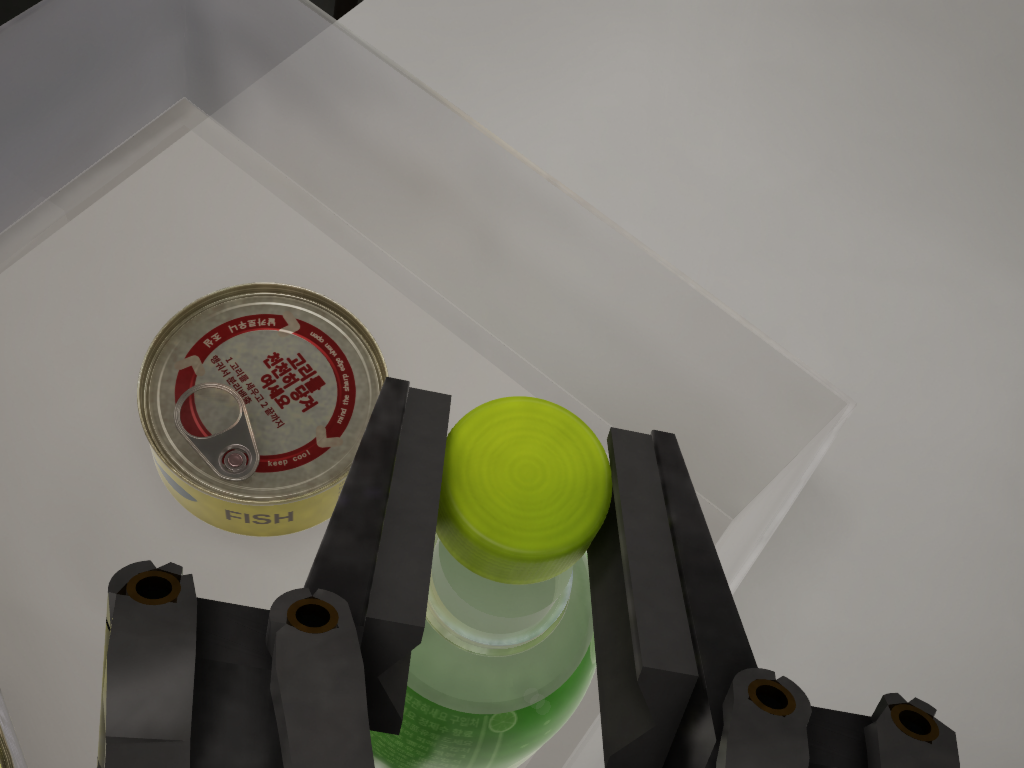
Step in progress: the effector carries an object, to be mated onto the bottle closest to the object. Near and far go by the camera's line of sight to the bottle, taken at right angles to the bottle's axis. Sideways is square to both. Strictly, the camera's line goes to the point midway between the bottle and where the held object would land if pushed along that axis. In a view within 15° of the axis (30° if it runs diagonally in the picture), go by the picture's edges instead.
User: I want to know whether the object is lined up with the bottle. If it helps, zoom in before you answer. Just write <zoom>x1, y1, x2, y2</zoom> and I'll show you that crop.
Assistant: <zoom>310, 360, 590, 640</zoom>
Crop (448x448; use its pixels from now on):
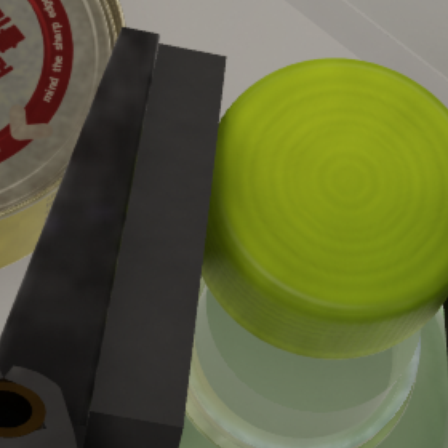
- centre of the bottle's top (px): (315, 303)
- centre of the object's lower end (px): (326, 225)
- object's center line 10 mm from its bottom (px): (343, 191)
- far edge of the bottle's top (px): (361, 213)
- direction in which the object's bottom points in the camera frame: [-0.17, 0.45, 0.88]
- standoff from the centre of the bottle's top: 15 mm
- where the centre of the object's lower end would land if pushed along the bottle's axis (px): (304, 271)
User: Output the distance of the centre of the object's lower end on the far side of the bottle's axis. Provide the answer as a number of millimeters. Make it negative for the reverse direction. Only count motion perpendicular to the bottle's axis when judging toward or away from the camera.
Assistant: 3
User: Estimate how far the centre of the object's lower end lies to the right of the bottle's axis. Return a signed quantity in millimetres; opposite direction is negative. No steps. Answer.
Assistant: -3
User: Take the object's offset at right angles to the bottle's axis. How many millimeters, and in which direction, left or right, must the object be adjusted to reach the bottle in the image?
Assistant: 3 mm, right
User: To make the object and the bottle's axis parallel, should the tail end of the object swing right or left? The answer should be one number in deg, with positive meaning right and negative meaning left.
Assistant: 0
